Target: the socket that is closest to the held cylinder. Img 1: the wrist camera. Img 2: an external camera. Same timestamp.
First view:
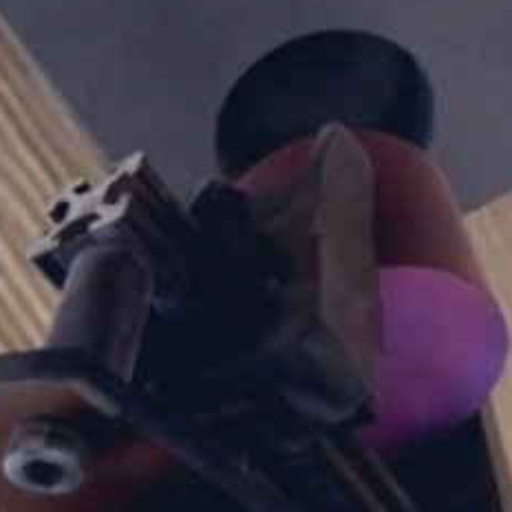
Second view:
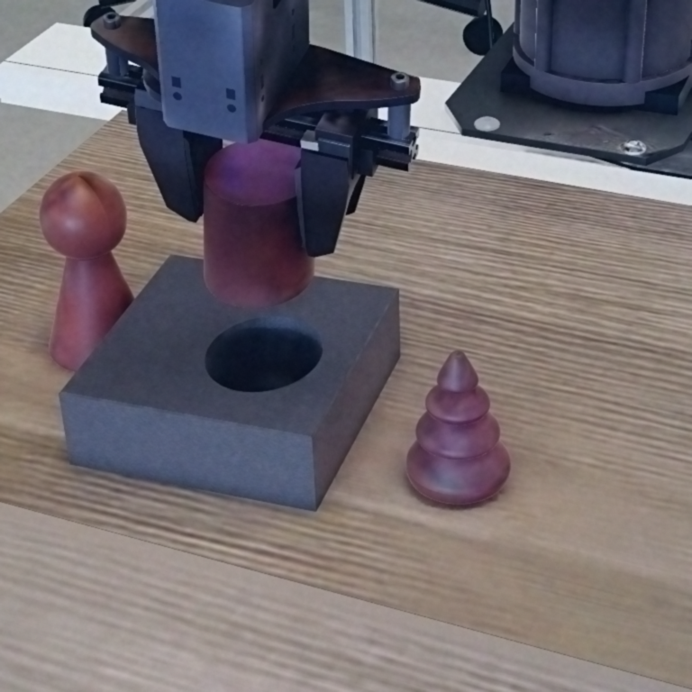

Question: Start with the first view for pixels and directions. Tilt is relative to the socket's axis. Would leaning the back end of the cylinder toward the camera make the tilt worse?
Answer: No

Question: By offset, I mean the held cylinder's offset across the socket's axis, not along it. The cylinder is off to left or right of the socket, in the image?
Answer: Left

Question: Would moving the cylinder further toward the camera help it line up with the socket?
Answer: Yes

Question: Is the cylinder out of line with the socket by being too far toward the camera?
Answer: No

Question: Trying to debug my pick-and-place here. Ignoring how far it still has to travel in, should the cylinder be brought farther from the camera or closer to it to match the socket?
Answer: Closer
